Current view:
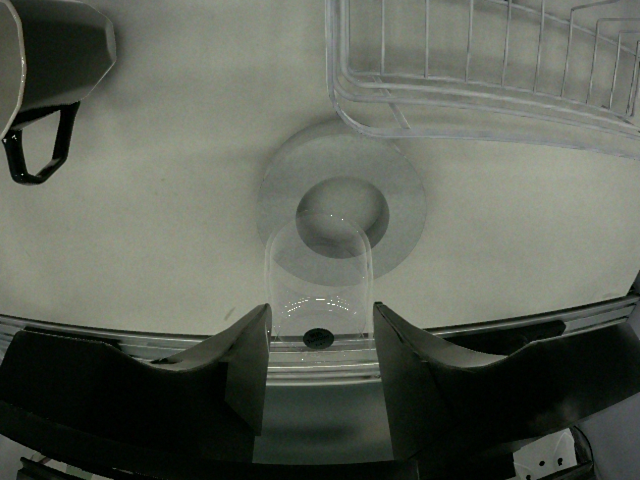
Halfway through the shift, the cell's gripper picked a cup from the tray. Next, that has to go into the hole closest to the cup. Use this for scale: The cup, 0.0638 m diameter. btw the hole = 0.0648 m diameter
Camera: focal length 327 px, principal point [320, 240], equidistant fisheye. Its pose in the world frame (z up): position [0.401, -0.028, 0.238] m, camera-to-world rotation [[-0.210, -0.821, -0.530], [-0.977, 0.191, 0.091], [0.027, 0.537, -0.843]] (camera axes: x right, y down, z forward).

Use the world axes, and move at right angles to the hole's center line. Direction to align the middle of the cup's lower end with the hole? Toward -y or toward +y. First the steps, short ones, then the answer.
Move to the right ≈ 18.3 mm, along [-0.10, -0.99, 0.00]
Move away from the viewer ≈ -4.0 mm, along [-0.99, 0.10, 0.00]
y: 18.3 × -0.99 + -4.0 × 0.1 = -18.5 mm
Answer: -y

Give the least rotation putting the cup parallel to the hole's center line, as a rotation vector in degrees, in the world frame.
[0, -4, 0]

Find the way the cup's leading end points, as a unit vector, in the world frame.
[-0.07, 0.00, -1.00]

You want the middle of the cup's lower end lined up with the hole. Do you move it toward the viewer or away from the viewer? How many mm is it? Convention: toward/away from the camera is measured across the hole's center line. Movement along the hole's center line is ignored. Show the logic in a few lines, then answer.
Leading end at [318, 258], hole at [343, 220]
Gap along the axis ≈ 35.7 mm
Pushed straight in, it lands at [317, 228]
Its miss has a component of 5.0 px away from the viewer
Scale that way ≈ 1.26 px/mm
Offset = 5.0 / 1.26 = 4.0 mm
Answer: toward, 4.0 mm

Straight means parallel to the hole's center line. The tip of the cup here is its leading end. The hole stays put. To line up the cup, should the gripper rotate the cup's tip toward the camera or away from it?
Rotate the tip 4° toward the camera.

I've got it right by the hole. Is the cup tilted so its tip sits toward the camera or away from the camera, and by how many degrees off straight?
Tip away from the camera, 4°
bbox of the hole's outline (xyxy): [295, 175, 389, 258]
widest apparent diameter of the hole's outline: 94 px
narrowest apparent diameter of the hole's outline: 82 px
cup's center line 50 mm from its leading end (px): [319, 314]
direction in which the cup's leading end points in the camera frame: [-0.01, -0.48, 0.88]
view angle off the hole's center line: 30°
